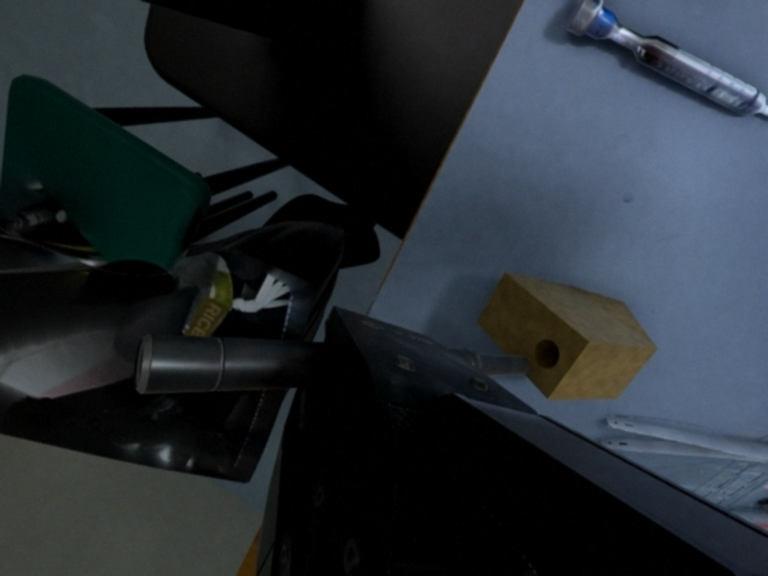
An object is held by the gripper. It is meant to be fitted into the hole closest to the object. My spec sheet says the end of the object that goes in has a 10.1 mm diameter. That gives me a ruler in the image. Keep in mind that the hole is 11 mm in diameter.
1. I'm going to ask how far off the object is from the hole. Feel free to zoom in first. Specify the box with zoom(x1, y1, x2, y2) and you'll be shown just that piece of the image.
zoom(430, 280, 600, 450)
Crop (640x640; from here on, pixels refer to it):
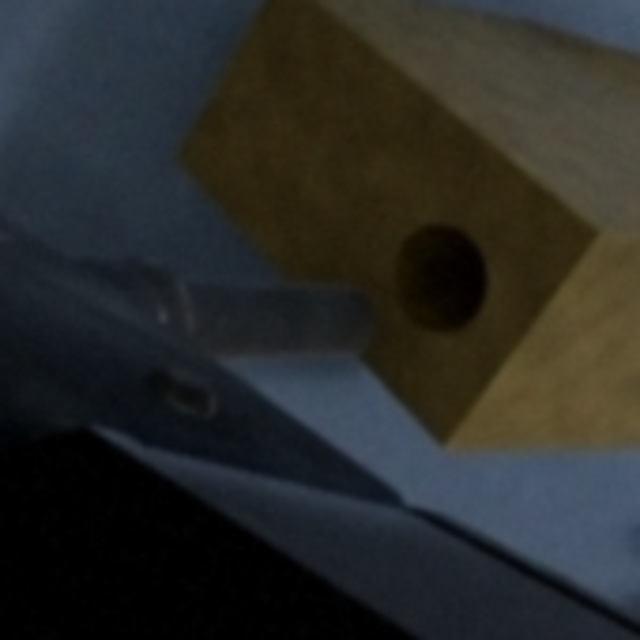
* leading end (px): (351, 320)
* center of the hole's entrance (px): (439, 278)
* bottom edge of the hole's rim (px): (439, 334)
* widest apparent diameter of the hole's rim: 110 px
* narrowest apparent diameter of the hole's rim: 93 px
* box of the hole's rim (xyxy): [393, 224, 487, 333]
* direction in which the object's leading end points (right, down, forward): [0.78, 0.12, 0.62]
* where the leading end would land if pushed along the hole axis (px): (445, 325)
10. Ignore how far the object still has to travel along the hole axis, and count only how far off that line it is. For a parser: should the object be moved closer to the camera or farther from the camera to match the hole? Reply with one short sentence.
It should be moved farther from the camera.
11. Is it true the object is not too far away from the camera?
Yes
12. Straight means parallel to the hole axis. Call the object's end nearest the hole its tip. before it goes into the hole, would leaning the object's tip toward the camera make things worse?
no
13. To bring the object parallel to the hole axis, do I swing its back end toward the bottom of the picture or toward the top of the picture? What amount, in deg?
up, 1°
